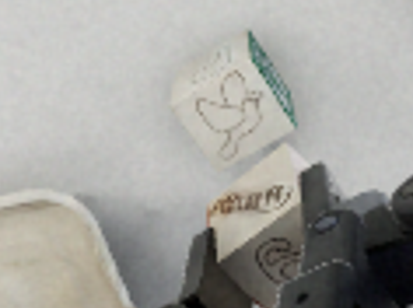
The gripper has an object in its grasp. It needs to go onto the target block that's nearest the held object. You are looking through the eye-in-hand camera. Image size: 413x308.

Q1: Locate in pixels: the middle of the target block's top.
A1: (234,117)
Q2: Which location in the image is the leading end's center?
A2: (276,202)
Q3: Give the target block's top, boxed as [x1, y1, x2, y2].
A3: [167, 55, 299, 174]
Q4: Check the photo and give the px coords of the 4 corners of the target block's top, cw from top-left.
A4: (167,106), (252,55), (299,129), (217,174)
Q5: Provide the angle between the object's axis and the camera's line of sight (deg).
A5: 36°
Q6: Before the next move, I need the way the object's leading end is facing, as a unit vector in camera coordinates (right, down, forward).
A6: [-0.12, -0.59, 0.80]
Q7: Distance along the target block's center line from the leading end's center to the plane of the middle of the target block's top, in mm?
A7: Unclear from this far: roughly 14 to 36 mm. A closer look would settle it.
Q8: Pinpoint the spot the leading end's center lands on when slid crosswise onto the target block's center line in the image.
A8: (236,160)
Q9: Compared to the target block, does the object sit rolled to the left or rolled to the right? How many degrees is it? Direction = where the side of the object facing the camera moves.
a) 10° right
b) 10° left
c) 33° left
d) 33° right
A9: b
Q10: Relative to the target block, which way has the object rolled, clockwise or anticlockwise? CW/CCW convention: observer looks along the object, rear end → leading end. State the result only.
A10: Anticlockwise
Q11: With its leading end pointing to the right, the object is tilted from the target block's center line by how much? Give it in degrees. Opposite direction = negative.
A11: -2
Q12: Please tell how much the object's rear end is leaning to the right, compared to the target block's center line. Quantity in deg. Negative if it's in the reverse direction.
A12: 2
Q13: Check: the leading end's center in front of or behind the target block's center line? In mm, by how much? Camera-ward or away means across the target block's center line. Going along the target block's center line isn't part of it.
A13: Behind, 15.6 mm
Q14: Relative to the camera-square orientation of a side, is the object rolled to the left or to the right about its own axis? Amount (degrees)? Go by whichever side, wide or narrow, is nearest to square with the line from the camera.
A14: Left, 31°
